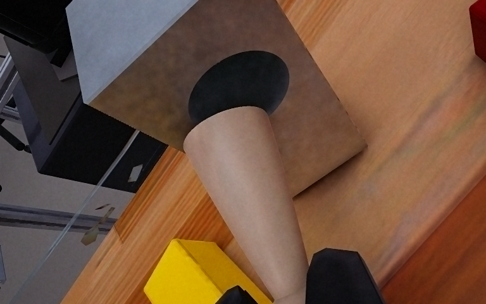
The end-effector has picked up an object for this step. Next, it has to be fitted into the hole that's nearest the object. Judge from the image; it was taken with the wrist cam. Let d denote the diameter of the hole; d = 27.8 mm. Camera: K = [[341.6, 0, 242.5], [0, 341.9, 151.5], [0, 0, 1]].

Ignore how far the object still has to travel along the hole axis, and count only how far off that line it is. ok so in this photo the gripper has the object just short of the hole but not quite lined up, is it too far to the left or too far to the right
too far to the left
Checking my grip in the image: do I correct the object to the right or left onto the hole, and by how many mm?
Right, 7.7 mm
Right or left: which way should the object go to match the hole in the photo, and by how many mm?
Right, 7.7 mm
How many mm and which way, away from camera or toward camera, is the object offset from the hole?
5.5 mm away from the camera.
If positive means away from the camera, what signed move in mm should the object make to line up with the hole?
-5.5 mm
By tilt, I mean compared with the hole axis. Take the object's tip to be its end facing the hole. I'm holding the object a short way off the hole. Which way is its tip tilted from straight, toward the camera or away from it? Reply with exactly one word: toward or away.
toward
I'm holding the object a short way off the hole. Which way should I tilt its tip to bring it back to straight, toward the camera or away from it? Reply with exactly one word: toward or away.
away
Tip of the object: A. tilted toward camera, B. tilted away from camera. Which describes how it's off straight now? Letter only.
A
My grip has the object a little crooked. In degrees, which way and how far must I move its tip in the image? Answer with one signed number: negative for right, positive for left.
4°
